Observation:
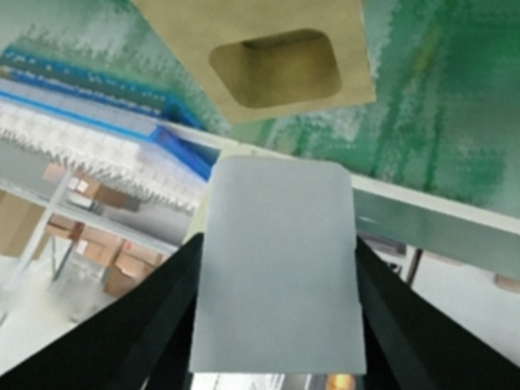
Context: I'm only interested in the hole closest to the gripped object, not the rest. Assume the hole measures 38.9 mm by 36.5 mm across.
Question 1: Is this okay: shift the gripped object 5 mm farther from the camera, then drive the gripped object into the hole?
Not yet. That move goes the wrong way. Twist the gripped object 25° counterclockwise, as seen from its rear end. Move the gripped object 5 mm closer to the camera. Then guide it straight in.

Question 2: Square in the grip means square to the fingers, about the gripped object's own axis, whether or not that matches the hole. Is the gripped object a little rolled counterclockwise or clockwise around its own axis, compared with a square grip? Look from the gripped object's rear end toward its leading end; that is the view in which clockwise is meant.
clockwise

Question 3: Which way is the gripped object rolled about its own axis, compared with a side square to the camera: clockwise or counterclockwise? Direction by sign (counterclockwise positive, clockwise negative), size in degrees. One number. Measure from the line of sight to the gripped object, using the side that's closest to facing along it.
-7
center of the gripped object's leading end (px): (277, 180)
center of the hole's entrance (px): (278, 73)
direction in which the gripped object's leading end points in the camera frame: [0.01, -0.85, 0.52]
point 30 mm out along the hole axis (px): (278, 156)
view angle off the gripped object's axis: 68°
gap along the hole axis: 35 mm
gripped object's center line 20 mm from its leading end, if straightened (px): (277, 250)
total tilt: 1°
